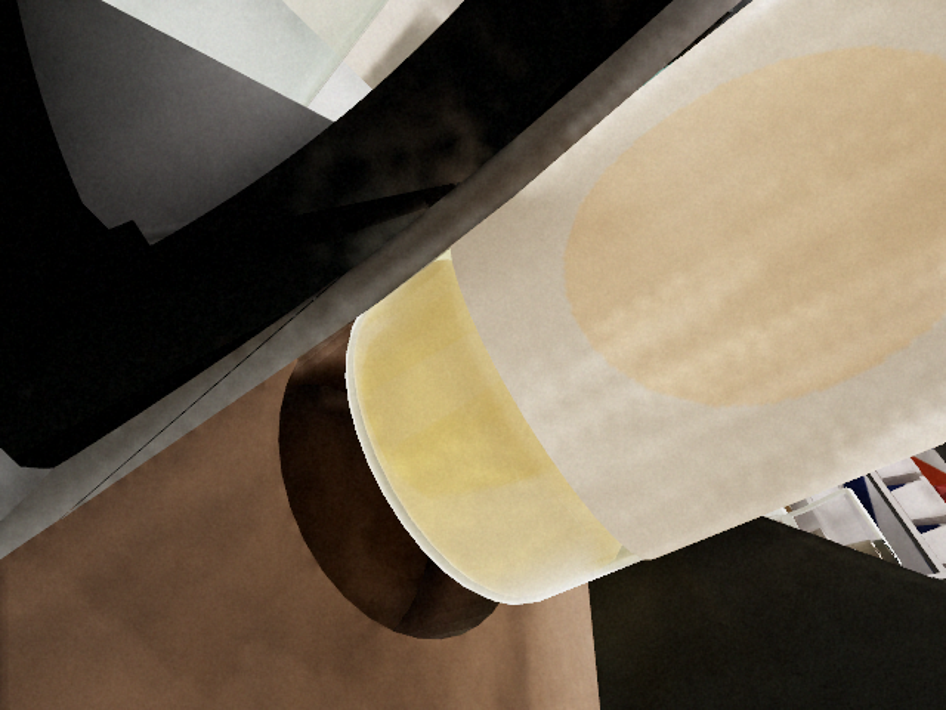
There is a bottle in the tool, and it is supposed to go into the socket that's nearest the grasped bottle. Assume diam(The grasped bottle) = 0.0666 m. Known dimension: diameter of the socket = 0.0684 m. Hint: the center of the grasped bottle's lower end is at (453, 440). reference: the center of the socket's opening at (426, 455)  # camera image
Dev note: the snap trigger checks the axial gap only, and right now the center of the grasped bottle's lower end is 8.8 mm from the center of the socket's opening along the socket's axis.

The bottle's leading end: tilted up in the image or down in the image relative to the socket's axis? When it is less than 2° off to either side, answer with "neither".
Down

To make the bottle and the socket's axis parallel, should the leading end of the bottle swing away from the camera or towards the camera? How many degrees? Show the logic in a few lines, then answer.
If it were straight, the bottle would be seen about 54° from end-on
It's seen about 64° from end-on
Its rear end leans 64 - 54 = 10° away from the camera, so its leading end points towards the camera
=> Away, 10°

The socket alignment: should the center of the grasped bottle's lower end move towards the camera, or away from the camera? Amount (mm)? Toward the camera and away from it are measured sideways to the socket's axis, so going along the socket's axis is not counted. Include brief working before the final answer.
Leading end at (453, 440), socket at (426, 455)
Gap along the axis ≈ 8.8 mm
Pushed straight in, it lands at (424, 454)
Its miss has a component of 1.5 px towards the camera
Scale that way ≈ 2.96 px/mm
Offset = 1.5 / 2.96 = 0.5 mm
=> Away, 0.5 mm
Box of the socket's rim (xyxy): [280, 321, 520, 639]
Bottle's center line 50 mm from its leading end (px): (677, 309)
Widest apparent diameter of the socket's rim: 331 px
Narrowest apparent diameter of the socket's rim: 223 px
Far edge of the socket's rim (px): (495, 420)
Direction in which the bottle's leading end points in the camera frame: [-0.80, 0.52, 0.31]
